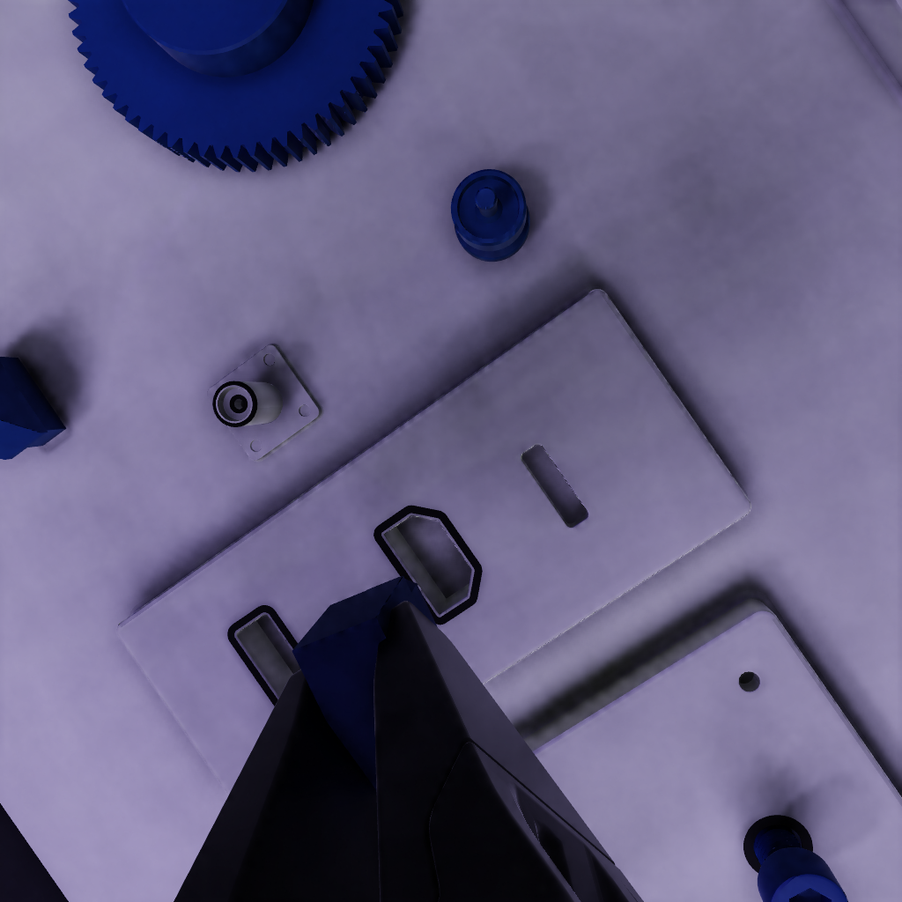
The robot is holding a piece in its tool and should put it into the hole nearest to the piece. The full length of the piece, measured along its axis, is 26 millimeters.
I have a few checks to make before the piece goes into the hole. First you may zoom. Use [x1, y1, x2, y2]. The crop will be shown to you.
[240, 490, 580, 830]
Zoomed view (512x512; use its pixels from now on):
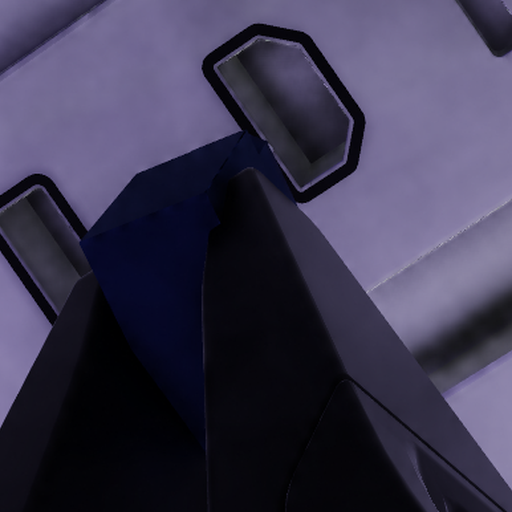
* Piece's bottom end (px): [258, 208]
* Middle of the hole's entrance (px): [291, 106]
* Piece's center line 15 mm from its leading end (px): [225, 270]
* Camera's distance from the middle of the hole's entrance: 15.4 cm
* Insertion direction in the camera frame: [0.10, -0.07, 0.99]
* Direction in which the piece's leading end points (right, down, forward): [0.15, -0.17, 0.97]

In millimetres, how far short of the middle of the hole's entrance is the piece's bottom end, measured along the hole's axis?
Can't tell exactly when looking along the axis: probably 25 to 41 mm. A side view would help.
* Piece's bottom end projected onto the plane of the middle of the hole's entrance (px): [291, 145]
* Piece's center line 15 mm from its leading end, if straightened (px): [233, 255]

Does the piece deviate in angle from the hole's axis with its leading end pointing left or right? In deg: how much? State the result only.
3° right

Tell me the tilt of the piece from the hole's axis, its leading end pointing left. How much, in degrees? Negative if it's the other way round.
-3

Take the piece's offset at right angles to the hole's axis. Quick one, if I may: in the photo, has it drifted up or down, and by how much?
Down, 5.1 mm

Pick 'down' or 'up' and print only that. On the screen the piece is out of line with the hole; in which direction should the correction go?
up

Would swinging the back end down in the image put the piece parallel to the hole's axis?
No

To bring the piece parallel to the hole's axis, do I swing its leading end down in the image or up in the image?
Down
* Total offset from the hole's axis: 5.1 mm
